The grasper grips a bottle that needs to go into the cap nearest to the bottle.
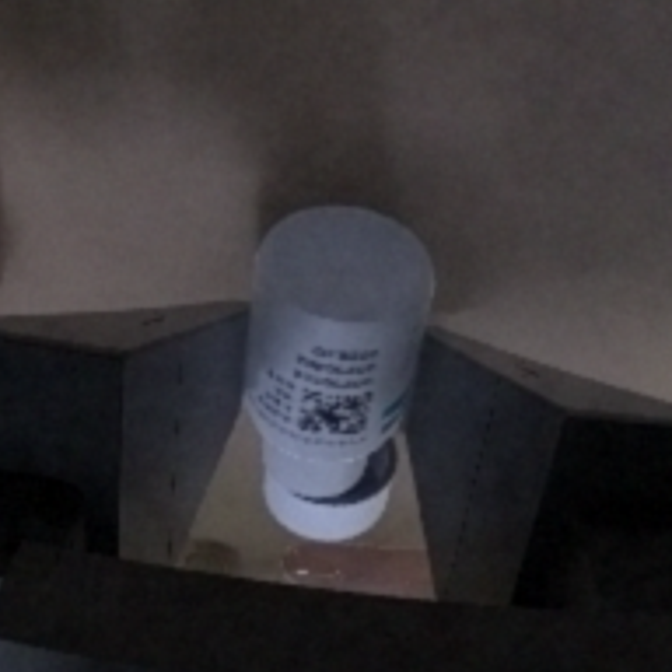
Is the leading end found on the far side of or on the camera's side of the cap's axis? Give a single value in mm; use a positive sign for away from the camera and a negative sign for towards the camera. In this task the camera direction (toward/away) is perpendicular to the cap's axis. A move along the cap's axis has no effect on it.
-2.1
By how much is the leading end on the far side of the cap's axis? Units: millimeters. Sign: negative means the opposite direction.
-2.1
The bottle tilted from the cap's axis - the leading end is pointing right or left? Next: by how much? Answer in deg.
Left, 1°
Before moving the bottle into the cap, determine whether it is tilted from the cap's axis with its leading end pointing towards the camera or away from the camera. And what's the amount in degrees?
Away, 1°
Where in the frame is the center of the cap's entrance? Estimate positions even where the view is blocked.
(331, 451)
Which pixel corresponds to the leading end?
(314, 454)
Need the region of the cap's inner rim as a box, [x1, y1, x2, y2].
[273, 408, 388, 498]
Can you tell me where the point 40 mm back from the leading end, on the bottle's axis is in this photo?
(340, 298)
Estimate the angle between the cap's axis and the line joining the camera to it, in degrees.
39°
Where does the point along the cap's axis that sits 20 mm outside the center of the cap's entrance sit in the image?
(342, 378)
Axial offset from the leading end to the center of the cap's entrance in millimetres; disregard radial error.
1.0 mm
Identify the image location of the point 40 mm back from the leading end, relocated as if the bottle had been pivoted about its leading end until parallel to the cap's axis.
(335, 293)
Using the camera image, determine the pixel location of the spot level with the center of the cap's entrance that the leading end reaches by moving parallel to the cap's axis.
(313, 458)
